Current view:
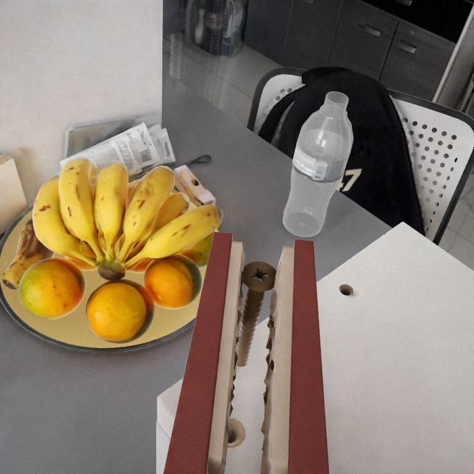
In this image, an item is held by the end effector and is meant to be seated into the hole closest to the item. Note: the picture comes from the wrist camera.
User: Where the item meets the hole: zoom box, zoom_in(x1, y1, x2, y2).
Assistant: zoom_in(140, 250, 340, 450)
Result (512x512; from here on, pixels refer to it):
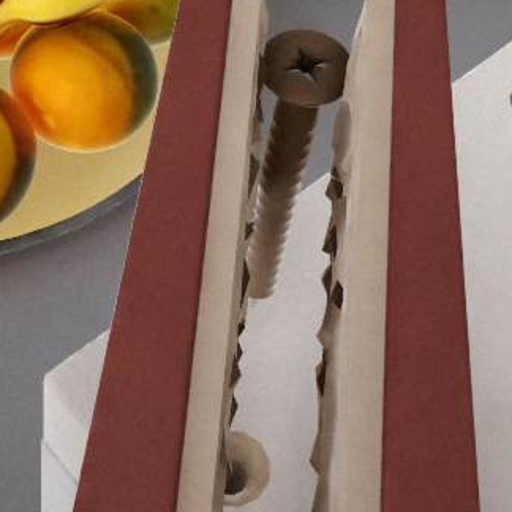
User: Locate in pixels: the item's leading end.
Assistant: (251, 308)
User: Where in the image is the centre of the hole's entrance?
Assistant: (231, 467)
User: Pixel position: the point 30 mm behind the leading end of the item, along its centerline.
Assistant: (295, 117)
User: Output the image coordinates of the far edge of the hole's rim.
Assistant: (238, 436)
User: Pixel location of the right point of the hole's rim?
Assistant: (264, 476)
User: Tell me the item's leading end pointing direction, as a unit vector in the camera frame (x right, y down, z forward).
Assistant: [-0.11, 0.69, 0.72]
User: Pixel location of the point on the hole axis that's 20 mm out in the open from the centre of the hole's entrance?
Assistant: (255, 371)
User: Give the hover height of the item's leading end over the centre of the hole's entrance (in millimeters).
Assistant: 14.8 mm
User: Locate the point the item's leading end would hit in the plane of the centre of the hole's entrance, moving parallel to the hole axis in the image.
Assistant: (235, 381)
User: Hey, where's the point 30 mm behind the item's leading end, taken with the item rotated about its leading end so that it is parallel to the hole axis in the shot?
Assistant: (294, 116)
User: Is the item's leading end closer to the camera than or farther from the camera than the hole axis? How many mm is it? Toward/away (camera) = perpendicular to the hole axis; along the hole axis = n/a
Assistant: farther, 9.0 mm
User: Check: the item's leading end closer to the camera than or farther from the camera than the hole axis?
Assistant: farther
